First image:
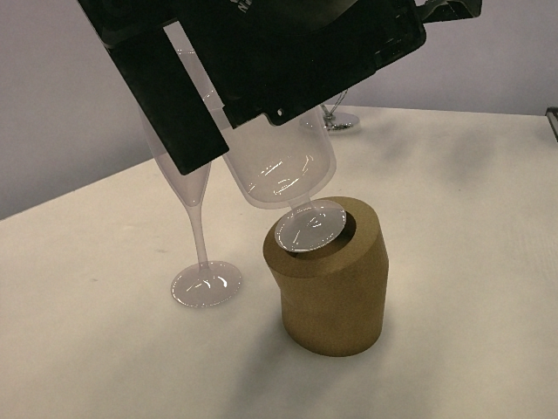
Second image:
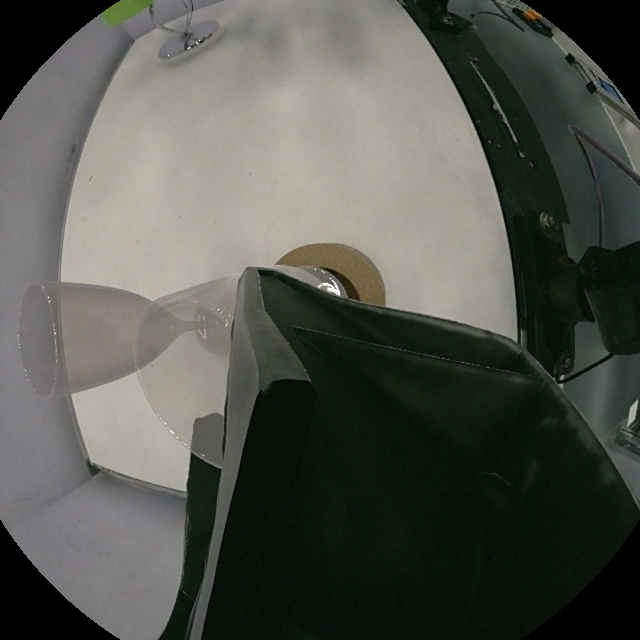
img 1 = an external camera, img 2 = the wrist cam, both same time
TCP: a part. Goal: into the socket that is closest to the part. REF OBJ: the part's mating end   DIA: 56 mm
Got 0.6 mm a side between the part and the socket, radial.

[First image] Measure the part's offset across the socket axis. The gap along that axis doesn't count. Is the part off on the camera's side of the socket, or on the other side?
the other side
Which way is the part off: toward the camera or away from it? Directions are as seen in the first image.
Away from the camera, 6.0 mm.
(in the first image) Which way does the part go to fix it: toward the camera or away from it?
Toward the camera, 6.0 mm.
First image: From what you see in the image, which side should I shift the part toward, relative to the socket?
The right
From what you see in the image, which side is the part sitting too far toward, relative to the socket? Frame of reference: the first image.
The left
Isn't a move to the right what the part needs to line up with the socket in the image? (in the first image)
Yes
